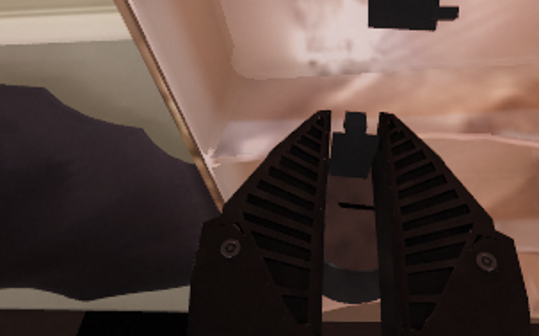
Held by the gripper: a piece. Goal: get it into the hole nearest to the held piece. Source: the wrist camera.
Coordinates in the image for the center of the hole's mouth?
(356,206)

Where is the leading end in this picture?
(347,177)

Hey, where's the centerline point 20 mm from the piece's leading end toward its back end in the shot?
(352,151)

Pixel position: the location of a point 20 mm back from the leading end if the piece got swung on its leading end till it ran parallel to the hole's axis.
(352,141)

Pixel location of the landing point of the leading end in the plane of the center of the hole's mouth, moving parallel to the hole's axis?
(342,213)

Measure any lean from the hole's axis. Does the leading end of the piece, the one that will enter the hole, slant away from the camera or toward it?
away

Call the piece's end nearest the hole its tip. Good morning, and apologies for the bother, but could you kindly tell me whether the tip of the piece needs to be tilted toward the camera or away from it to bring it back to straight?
Toward

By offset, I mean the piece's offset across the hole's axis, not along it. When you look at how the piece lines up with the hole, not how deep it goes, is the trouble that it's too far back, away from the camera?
No

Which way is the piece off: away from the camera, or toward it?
toward

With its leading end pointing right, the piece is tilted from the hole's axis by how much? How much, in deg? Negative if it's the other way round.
-1.4

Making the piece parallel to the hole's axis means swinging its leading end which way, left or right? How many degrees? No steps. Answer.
1.4 deg right
